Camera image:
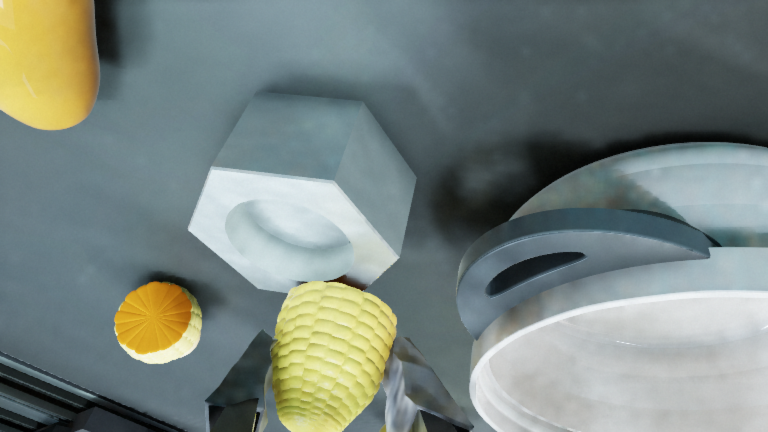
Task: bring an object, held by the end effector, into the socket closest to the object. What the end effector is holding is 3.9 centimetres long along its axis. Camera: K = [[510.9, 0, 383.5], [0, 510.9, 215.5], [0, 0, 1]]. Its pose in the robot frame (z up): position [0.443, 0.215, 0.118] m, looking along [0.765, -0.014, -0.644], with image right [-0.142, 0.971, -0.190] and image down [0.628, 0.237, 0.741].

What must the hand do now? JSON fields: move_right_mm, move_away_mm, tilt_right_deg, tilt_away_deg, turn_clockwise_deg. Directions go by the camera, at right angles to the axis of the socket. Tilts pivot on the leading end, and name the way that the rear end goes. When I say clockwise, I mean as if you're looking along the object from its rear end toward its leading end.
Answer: {"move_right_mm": -21.7, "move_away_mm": -22.1, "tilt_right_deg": 0, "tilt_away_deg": 0, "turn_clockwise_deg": 0}
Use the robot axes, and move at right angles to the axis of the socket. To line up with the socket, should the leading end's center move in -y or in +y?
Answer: -y
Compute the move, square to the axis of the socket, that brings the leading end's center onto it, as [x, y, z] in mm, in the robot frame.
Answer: [-24.7, -18.6, 0.0]
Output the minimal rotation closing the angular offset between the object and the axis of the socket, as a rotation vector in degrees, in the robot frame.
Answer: [0, 0, 0]
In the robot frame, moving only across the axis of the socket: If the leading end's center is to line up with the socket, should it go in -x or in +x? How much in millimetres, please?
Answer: -x, 24.7 mm
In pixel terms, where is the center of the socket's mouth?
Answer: x=289, y=244
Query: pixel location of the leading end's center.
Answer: x=341, y=312
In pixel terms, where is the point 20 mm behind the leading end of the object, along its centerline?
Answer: x=325, y=370
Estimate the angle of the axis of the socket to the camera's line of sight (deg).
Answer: 56 degrees
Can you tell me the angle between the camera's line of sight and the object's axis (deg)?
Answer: 62 degrees
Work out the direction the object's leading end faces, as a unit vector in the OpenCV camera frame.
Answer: [0.19, -0.75, 0.64]
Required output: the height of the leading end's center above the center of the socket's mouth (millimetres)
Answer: 3.9 mm
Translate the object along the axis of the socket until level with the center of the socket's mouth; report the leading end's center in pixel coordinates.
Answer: x=344, y=302
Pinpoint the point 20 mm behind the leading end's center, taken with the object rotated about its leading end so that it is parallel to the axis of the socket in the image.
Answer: x=325, y=370
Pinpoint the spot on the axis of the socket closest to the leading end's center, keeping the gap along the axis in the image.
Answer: x=285, y=255
